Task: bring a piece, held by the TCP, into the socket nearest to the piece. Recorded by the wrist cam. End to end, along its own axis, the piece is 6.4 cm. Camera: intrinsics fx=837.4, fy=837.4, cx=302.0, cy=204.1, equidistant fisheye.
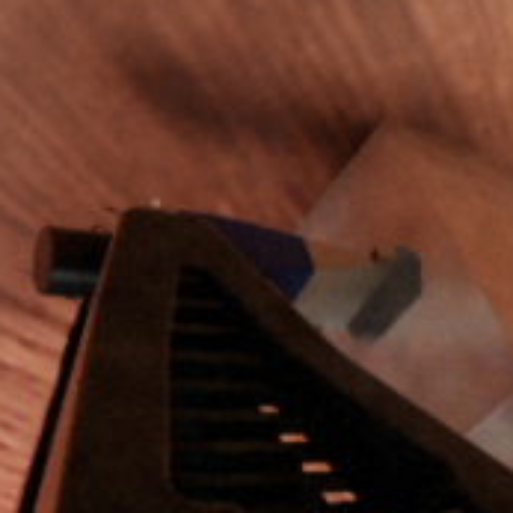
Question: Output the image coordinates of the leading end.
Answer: [368, 292]
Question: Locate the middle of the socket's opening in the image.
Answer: [382, 297]
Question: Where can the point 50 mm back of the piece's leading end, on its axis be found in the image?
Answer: [124, 268]
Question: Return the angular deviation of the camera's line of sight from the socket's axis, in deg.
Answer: 47.6°
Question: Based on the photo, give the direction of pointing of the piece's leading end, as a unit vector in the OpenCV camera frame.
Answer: [0.83, 0.13, 0.55]
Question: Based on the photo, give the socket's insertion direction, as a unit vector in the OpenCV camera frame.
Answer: [0.78, 0.21, 0.58]
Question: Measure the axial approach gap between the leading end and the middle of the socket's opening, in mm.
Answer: 4.3 mm
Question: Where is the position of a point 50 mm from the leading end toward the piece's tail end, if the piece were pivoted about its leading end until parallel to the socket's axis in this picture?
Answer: [134, 243]
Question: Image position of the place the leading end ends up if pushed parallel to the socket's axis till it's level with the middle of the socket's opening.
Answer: [384, 295]
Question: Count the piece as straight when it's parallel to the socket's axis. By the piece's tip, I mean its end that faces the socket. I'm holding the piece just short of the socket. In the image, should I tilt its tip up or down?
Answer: Down
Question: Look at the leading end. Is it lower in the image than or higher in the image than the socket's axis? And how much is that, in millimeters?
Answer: higher, 0.3 mm
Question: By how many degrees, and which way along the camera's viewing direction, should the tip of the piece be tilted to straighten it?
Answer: 2.9° away from the camera
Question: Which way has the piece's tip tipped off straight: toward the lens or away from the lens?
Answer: Toward the lens, by 2.9°.
